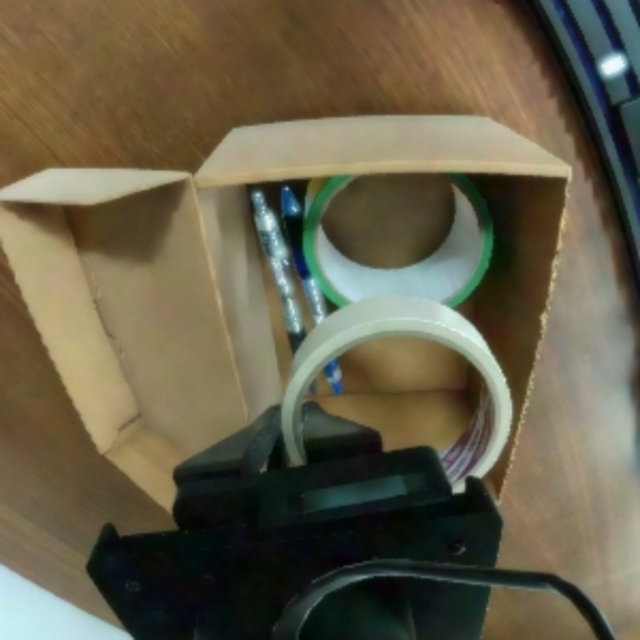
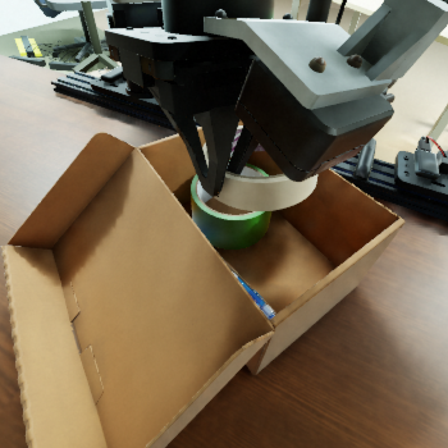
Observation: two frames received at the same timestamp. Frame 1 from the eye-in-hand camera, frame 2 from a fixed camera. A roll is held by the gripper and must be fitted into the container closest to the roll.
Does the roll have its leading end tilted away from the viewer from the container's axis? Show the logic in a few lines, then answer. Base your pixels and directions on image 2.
If it were straight, the roll would be seen about 49° from end-on
It's seen about 56° from end-on
Its rear end leans 56 - 49 = 7° away from the viewer, so its leading end points toward the viewer
Answer: no
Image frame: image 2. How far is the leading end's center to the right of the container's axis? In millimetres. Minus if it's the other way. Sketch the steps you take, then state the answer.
Leading end at [259, 174], container at [256, 181]
Gap along the axis ≈ 8.9 mm
Pushed straight in, it lands at [258, 182]
Its miss has a component of 2.1 px to the right
Scale that way ≈ 1.2 px/mm
Offset = 2.1 / 1.2 = 1.8 mm
Answer: +1.8
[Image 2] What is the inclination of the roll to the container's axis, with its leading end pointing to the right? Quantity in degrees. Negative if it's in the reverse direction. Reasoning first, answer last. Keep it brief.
Leading end at [259, 174]
20 mm back along its center line: [259, 153]
If it were straight, that would be at [262, 155]
The difference has a component of 3.7 px to the left
At about 1.3 px/mm, that's 3.7 / 1.3 = 2.8 mm
Its rear end leans asin(2.8 / 20) = 8° that way, so its leading end points to the right
Answer: +8
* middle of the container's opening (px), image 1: [389, 378]
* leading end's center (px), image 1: [393, 395]
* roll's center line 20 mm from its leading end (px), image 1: [397, 421]
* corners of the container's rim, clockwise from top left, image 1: [195, 190], [565, 175], [497, 498], [272, 510]
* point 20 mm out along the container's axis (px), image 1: [394, 409]
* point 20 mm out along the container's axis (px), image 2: [259, 163]
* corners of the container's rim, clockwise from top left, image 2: [139, 149], [249, 114], [398, 220], [269, 322]
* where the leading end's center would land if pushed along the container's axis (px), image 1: [390, 382]
